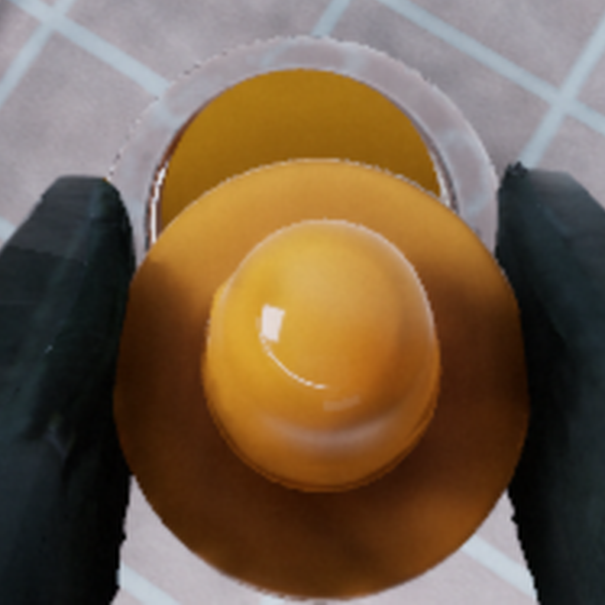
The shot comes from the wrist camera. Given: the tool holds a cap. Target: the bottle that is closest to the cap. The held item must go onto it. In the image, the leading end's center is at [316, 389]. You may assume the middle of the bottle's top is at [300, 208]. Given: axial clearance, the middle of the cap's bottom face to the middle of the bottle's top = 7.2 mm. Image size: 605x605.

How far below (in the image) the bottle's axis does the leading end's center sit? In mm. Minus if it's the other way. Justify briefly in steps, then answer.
Leading end at [316, 389], bottle at [300, 208]
Gap along the axis ≈ 7.2 mm
Pushed straight on, it lands at [316, 385]
Its miss has a component of 176.0 px toward the bottom of the picture
Scale that way ≈ 11.66 px/mm
Offset = 176.0 / 11.66 = 15.1 mm
Answer: 15.1

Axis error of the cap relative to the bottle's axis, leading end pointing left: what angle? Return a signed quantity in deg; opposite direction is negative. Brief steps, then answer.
Leading end at [316, 389]
30 mm back along its center line: [320, 350]
If it were straight, that would be at [319, 416]
The difference has a component of 1.5 px right
At about 15.92 px/mm, that's 1.5 / 15.92 = 0.1 mm
Its top leans asin(0.1 / 30) = 0° that way
Answer: 0

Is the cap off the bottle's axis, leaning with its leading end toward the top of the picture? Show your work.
Leading end at [316, 389]
30 mm back along its center line: [320, 350]
If it were straight, that would be at [319, 416]
The difference has a component of 66.5 px toward the top of the picture
At about 16.74 px/mm, that's 66.5 / 16.74 = 4.0 mm
Its top leans asin(4.0 / 30) = 8° that way, so its leading end points toward the bottom of the picture
Answer: no

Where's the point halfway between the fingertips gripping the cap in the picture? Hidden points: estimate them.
[313, 268]
